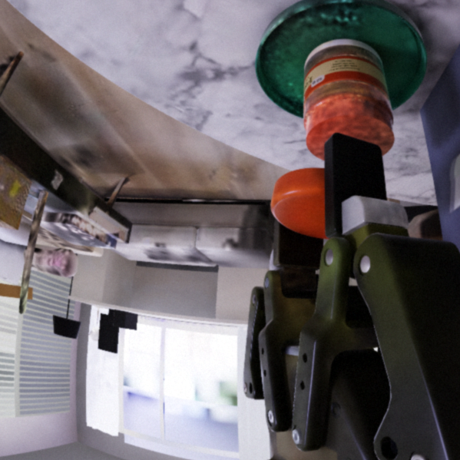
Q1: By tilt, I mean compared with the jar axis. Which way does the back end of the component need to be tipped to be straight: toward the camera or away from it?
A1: The back end needs to be tipped away from the camera.
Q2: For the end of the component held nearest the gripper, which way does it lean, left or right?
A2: left
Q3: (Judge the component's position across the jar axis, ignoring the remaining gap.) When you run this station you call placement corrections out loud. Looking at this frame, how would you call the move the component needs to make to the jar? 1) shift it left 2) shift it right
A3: 2
